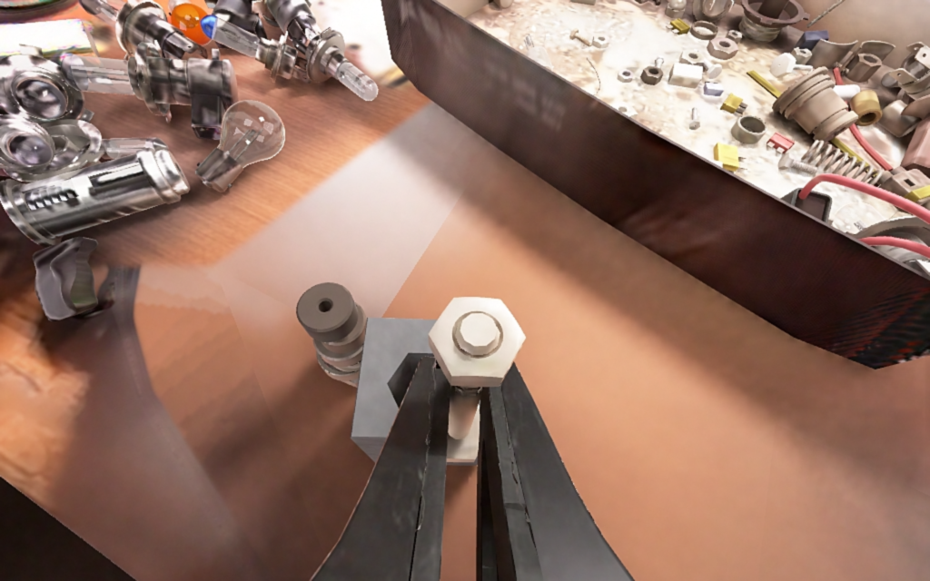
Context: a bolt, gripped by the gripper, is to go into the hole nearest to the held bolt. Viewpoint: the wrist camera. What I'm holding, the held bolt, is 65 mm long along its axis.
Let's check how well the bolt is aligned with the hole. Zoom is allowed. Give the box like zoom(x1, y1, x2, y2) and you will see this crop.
zoom(270, 281, 570, 581)
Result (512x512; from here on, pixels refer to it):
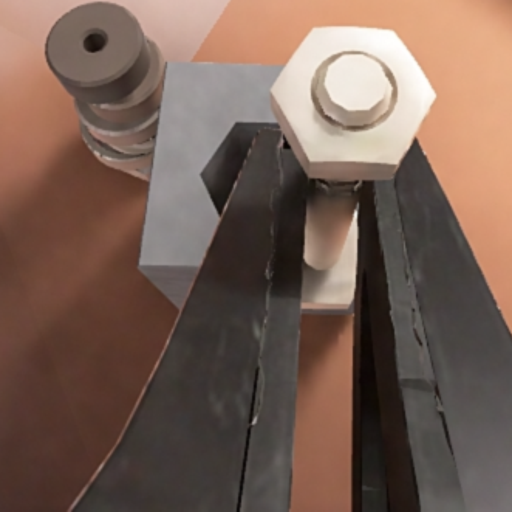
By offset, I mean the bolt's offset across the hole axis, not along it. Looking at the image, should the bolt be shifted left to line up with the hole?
Yes
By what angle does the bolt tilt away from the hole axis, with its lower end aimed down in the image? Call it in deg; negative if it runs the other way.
0
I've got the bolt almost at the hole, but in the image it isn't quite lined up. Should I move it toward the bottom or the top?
top
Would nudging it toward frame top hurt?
No
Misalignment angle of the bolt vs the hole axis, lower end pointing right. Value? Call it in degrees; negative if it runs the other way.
0
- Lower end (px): (319, 258)
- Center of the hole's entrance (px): (263, 176)
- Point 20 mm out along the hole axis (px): (258, 133)
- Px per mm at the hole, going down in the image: 6.0
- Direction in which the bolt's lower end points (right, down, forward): [-0.06, 0.49, 0.87]
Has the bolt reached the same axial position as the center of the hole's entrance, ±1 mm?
Yes
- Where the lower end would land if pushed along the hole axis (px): (319, 258)
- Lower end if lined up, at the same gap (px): (263, 175)
